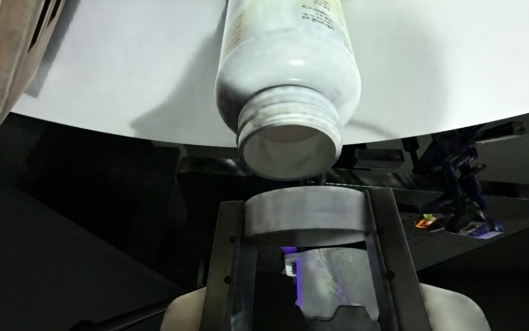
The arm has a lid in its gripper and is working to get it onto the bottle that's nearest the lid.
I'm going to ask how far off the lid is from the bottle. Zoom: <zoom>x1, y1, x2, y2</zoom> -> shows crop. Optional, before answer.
<zoom>190, 10, 420, 240</zoom>
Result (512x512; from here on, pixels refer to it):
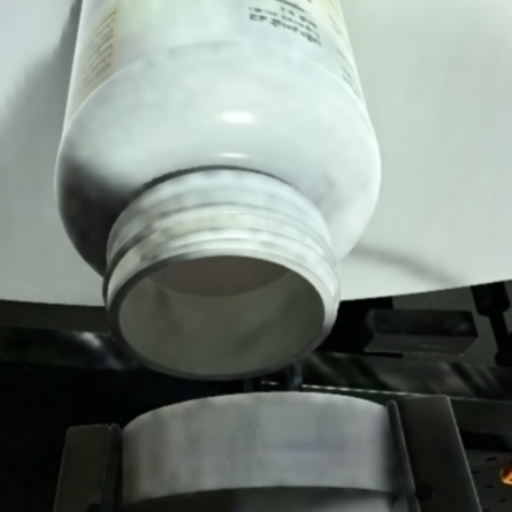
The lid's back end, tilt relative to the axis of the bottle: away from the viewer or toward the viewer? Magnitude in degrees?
11 degrees away
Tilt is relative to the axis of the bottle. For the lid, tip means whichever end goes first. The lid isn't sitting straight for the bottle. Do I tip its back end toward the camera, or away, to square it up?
Toward
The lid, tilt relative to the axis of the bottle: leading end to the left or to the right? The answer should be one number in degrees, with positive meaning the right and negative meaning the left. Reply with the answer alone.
0
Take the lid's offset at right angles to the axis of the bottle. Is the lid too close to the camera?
No.
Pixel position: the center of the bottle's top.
[220, 324]
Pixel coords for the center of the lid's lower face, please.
[256, 434]
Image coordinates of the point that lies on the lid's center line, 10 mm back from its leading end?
[261, 503]
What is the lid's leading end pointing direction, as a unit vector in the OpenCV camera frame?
[-0.01, -0.92, 0.38]
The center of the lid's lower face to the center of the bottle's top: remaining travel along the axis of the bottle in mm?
16 mm
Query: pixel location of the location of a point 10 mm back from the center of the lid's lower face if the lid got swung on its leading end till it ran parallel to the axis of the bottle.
[261, 499]
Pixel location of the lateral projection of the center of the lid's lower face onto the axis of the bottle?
[224, 415]
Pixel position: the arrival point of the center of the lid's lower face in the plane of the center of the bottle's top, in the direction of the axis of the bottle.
[250, 345]
